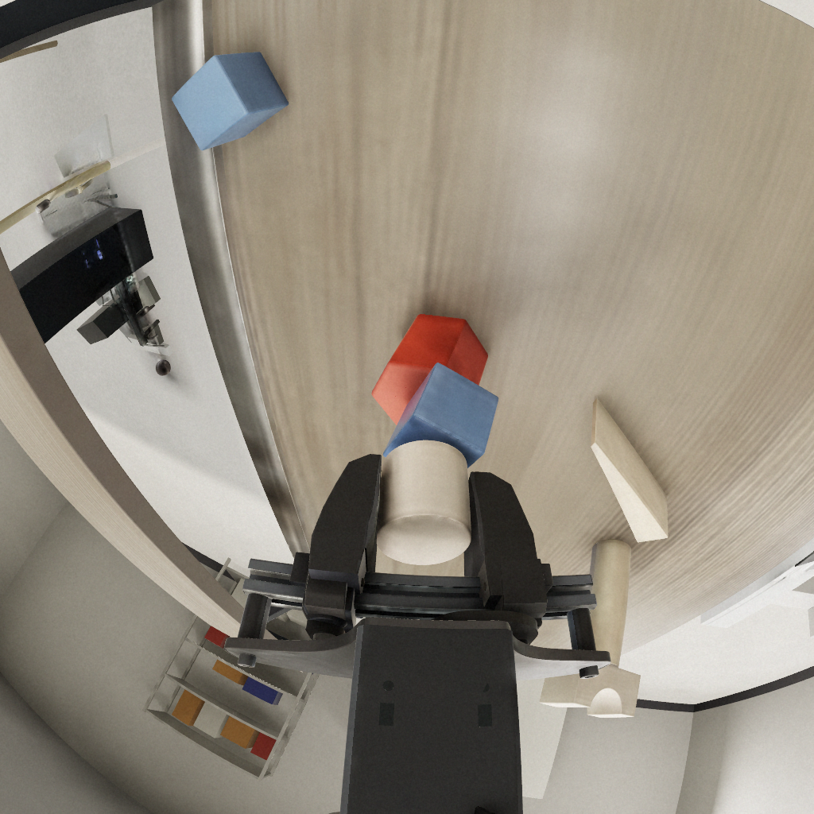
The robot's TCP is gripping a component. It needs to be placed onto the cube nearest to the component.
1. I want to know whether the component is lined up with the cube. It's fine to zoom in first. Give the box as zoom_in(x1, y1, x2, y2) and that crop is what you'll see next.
zoom_in(290, 370, 520, 600)
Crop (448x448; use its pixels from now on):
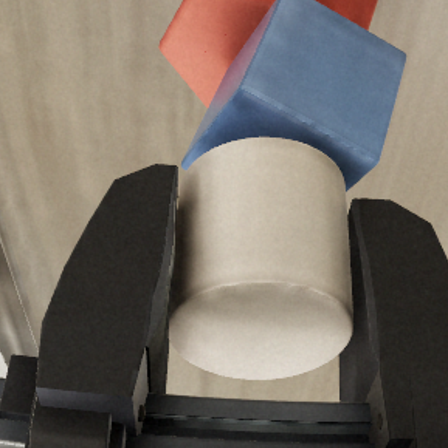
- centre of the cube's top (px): (272, 167)
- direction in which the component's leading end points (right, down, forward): [0.03, -0.65, 0.76]

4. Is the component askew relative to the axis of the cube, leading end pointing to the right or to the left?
left

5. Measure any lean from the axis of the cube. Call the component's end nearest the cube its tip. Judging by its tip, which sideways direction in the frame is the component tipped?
Left
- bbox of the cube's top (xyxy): [176, 83, 380, 236]
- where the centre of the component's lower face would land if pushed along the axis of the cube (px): (273, 167)

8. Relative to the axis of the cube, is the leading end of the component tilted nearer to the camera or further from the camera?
further

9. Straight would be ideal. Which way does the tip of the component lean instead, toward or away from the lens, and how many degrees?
Away from the lens, 8°
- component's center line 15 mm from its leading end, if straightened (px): (235, 262)
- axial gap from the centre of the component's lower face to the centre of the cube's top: 0.0066 m
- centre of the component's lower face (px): (262, 194)
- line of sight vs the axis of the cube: 53 degrees
